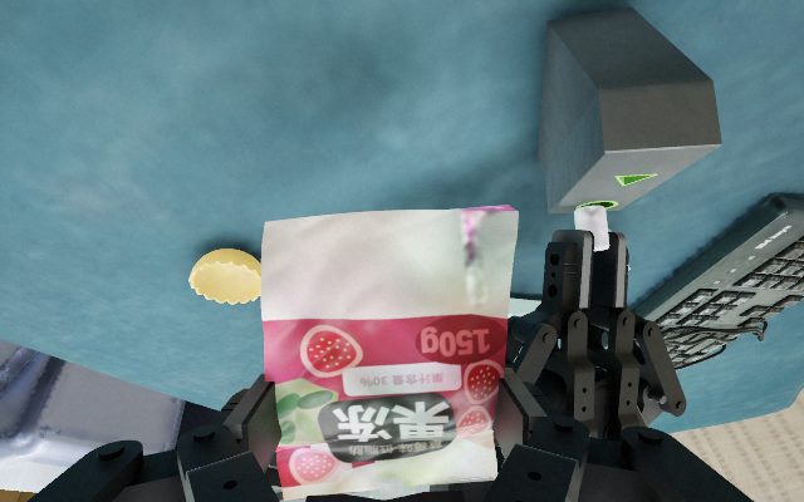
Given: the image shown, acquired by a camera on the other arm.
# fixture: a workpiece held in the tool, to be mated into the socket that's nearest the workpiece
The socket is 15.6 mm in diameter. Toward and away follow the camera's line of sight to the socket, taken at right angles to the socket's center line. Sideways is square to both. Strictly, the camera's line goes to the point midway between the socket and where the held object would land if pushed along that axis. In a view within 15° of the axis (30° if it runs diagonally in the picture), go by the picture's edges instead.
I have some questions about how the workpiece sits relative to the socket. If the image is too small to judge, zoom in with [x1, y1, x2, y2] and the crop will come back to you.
[520, 160, 650, 290]
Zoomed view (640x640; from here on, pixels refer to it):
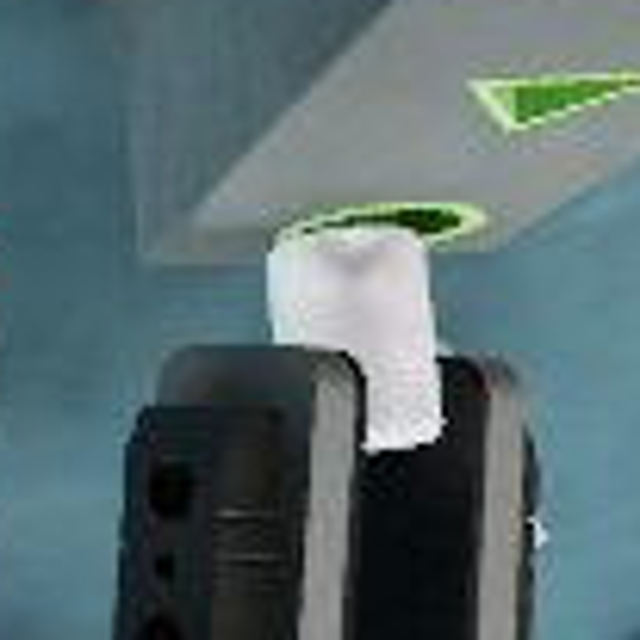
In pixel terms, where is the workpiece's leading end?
[342, 242]
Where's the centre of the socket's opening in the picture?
[379, 229]
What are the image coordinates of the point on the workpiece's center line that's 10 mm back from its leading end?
[352, 336]
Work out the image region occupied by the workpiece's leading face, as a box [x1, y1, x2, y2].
[265, 222, 422, 261]
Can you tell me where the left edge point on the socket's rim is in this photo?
[296, 238]
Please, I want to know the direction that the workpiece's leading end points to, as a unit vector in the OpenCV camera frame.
[-0.02, -0.98, 0.18]
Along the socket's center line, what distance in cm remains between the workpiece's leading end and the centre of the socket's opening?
0.1 cm
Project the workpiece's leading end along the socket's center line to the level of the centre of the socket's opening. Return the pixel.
[341, 231]
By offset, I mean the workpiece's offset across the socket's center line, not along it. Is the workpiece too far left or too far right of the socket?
left
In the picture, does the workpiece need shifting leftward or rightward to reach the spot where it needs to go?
It needs shifting rightward.
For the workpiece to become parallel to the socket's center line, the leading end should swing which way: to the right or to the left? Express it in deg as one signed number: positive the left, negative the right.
-0.5
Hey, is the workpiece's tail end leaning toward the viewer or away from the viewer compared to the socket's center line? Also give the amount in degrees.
1.3° toward
